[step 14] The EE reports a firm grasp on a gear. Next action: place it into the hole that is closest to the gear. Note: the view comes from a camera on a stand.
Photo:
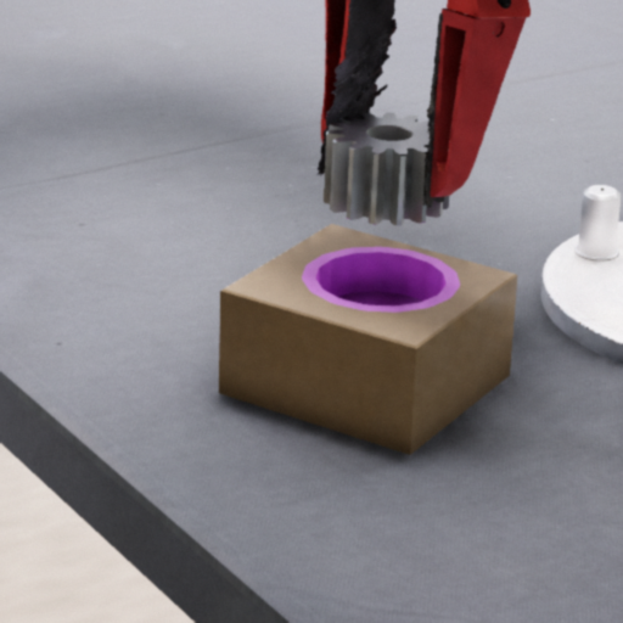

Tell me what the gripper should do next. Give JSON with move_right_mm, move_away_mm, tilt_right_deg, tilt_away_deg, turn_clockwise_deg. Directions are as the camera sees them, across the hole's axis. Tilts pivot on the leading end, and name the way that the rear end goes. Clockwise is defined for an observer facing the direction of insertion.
{"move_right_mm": -0.4, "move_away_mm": -7.1, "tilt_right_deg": 0, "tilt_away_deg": -1, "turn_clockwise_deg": 0}

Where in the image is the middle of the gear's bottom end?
[385, 202]

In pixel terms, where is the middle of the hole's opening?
[380, 278]

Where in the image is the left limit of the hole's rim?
[315, 275]

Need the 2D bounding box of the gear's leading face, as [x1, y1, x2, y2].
[323, 180, 447, 225]

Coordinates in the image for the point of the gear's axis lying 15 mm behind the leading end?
[388, 160]

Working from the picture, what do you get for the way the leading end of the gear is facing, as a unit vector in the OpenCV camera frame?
[-0.04, 0.91, 0.41]

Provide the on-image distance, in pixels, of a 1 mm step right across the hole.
2.9

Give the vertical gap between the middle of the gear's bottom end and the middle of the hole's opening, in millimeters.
25

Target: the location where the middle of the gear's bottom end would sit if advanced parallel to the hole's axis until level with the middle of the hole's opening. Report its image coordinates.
[382, 269]

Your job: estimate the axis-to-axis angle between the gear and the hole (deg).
1
